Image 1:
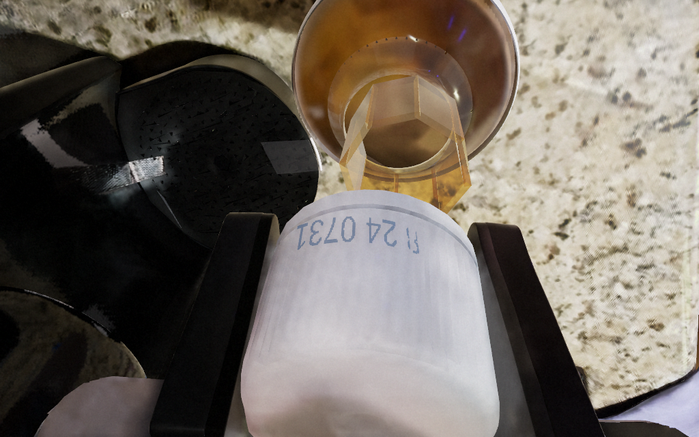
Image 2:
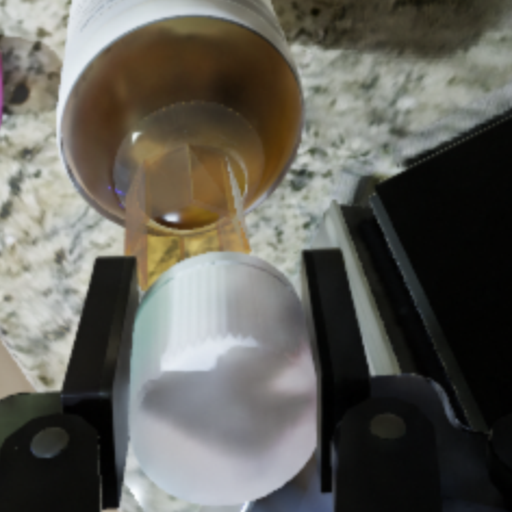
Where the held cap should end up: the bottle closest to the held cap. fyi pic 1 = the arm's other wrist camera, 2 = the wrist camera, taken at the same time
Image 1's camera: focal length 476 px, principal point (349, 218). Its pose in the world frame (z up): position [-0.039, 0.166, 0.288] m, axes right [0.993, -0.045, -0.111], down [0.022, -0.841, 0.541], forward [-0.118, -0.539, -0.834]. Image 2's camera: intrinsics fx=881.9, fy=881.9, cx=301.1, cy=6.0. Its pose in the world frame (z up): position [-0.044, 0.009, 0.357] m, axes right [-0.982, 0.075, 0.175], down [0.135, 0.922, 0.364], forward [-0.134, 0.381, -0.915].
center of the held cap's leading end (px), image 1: (373, 271)
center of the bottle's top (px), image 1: (405, 174)
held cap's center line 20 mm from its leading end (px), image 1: (364, 391)
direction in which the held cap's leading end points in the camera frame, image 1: [0.10, -0.63, 0.77]
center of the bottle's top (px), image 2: (188, 252)
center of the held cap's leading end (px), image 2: (219, 328)
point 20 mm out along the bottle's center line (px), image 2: (194, 319)
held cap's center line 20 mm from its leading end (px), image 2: (228, 406)
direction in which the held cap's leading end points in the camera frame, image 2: [-0.16, -0.26, 0.95]
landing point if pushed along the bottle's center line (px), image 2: (207, 238)
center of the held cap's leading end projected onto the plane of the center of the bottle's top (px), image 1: (383, 186)

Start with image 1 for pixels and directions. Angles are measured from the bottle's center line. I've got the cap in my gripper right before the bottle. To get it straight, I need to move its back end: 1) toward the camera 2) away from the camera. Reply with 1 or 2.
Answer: 1

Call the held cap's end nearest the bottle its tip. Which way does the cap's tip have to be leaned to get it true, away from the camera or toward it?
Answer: Away

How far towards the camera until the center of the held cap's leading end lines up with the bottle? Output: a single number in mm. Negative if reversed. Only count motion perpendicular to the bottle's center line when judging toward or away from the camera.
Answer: 2.9

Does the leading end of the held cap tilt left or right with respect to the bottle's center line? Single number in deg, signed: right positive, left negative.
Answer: -1
